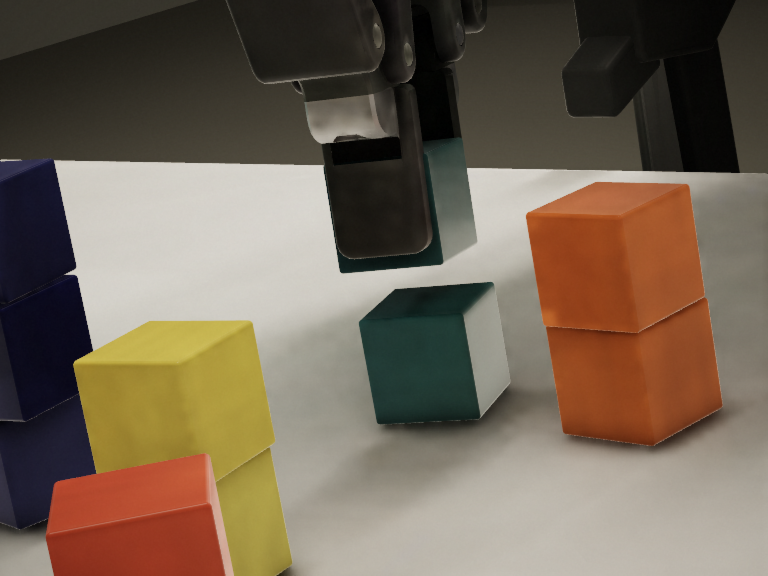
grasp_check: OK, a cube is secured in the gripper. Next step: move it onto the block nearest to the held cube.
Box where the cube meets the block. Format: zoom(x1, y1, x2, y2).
zoom(240, 150, 530, 440)
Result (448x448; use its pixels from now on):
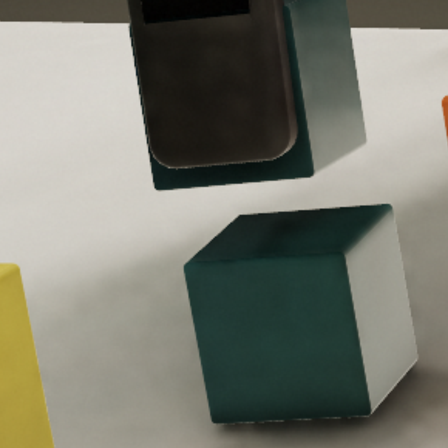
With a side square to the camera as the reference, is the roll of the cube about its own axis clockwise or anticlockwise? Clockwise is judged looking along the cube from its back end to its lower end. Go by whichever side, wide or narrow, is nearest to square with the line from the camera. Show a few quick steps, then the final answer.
Across its lower end, its midline runs from (184, 175) to (342, 161)
Square to the camera, that would run from (178, 181) to (346, 155)
So it's rolled about 22° clockwise
Final answer: Clockwise
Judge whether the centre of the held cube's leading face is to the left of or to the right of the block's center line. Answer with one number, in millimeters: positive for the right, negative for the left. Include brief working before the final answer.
Lower end at (262, 168), block at (288, 232)
Gap along the axis ≈ 9.8 mm
Pushed straight on, it lands at (273, 231)
Its miss has a component of 14.5 px to the left
Scale that way ≈ 6.66 px/mm
Offset = 14.5 / 6.66 = 2.2 mm
Final answer: -2.2
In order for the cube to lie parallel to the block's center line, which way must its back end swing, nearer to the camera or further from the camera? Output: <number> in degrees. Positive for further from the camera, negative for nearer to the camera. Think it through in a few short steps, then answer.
If it were straight, the cube would be seen about 76° from end-on
It's seen about 81° from end-on
Its back end leans 81 - 76 = 5° further from the camera, so its lower end points nearer to the camera
Final answer: -5
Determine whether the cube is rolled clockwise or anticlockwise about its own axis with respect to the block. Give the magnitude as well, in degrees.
Clockwise, 1 deg
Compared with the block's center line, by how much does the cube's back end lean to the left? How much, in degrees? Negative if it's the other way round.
-1
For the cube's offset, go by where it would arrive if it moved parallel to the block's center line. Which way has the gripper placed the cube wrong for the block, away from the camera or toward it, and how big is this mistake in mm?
Away from the camera, 2.5 mm.
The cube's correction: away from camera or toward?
Toward the camera.
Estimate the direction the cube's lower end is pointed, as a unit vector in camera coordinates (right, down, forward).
[0.15, 0.97, 0.16]
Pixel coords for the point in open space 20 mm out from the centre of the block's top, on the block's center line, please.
(266, 104)
